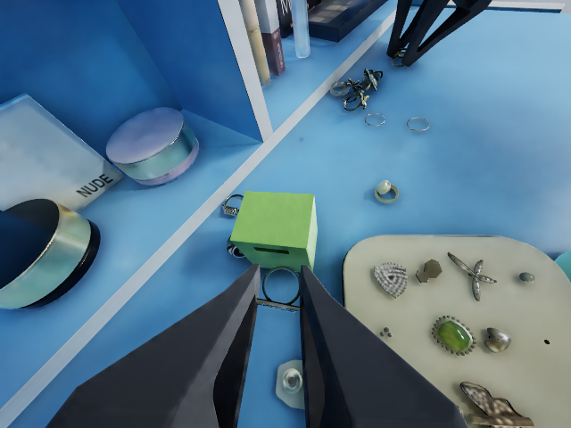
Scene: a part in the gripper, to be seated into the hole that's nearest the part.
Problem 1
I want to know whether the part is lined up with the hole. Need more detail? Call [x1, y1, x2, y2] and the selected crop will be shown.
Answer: [230, 200, 350, 320]
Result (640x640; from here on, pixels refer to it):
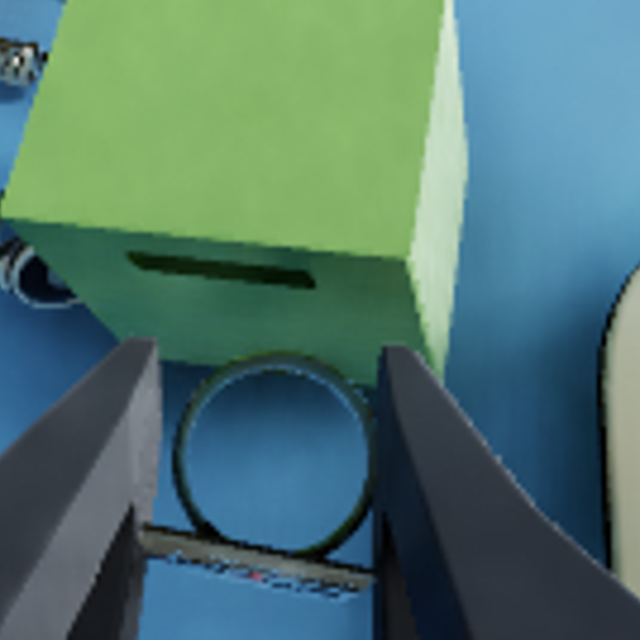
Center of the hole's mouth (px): [220, 270]
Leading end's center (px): [296, 354]
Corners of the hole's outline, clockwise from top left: [121, 250], [310, 270], [319, 290], [136, 269]
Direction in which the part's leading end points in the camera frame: [0.18, -0.86, 0.48]
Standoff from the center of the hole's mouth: 9.1 mm
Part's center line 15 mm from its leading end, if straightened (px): [268, 512]
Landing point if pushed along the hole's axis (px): [311, 267]

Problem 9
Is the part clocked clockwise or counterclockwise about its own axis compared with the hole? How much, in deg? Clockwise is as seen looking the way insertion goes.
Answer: 13.6 degrees clockwise

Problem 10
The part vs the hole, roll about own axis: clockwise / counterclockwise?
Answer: Clockwise

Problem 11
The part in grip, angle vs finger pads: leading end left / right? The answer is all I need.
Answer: Right

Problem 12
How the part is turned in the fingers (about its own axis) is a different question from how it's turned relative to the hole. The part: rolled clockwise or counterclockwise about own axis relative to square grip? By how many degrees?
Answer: 3.4 degrees clockwise

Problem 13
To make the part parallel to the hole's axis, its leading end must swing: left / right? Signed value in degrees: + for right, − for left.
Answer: -0.5

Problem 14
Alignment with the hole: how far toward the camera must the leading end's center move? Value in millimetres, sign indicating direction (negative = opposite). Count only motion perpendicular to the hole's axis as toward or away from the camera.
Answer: -6.4

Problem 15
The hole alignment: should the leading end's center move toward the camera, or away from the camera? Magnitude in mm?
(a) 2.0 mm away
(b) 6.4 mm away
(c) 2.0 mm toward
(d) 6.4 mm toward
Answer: b
